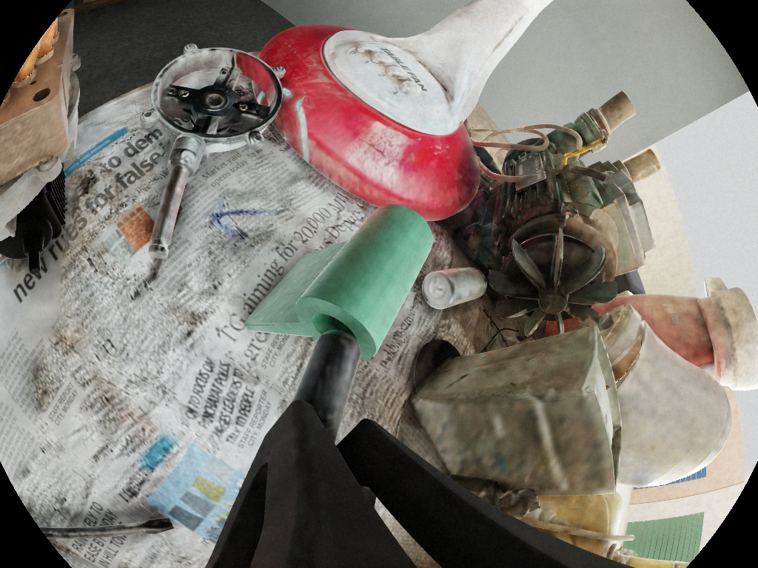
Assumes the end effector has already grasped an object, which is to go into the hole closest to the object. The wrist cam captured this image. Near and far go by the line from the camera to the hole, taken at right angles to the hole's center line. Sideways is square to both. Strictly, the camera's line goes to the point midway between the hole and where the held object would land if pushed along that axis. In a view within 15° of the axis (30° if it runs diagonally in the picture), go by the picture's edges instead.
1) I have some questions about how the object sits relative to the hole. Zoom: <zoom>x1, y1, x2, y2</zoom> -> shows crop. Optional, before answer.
<zoom>250, 280, 430, 460</zoom>
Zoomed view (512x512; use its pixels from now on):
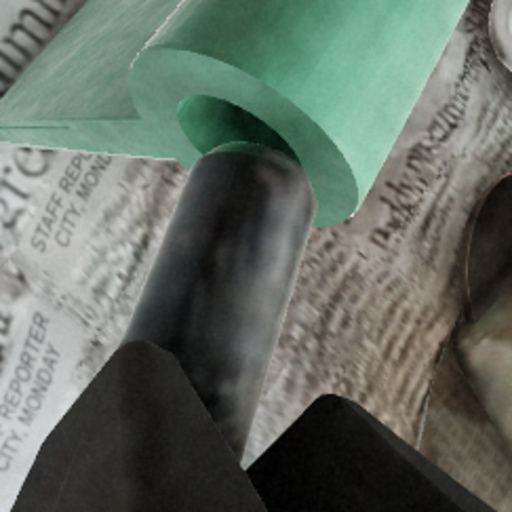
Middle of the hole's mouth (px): (238, 145)
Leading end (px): (259, 172)
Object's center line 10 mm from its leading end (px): (229, 259)
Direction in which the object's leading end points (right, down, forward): [0.21, -0.68, 0.71]
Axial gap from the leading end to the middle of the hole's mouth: 3.5 mm
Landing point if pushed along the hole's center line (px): (276, 145)

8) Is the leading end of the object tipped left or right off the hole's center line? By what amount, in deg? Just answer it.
11° left

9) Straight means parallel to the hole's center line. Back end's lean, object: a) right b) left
a

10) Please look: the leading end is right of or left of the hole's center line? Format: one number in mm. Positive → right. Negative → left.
3.3

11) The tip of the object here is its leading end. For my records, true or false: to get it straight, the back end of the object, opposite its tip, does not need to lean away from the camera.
False

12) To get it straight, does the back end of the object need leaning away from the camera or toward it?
Away from the camera

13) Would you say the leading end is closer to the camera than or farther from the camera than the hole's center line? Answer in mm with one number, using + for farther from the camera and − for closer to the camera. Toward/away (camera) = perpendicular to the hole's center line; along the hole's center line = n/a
-4.9

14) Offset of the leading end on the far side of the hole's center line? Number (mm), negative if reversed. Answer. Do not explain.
-4.9
